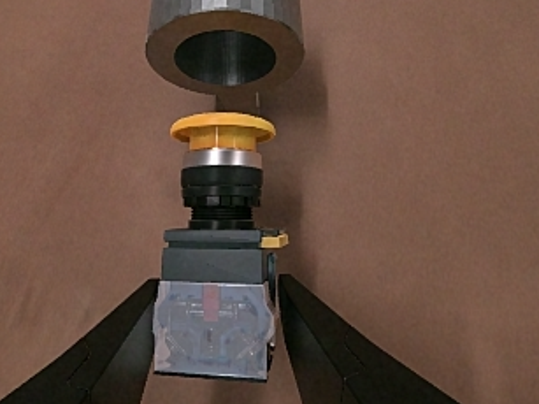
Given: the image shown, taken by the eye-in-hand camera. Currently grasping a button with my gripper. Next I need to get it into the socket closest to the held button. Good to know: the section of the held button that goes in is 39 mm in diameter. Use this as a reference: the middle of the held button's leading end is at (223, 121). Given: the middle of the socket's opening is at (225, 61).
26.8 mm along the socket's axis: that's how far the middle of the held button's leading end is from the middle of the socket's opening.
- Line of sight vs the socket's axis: 58 deg

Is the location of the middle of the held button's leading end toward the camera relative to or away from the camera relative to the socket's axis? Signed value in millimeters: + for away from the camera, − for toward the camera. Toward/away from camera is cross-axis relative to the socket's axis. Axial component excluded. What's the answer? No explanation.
0

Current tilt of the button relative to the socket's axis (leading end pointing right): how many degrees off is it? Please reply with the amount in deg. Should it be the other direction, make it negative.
0

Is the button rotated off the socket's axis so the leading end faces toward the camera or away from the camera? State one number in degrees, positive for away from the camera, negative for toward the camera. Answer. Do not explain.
-8

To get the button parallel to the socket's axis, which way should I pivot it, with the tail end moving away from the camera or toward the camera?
Toward
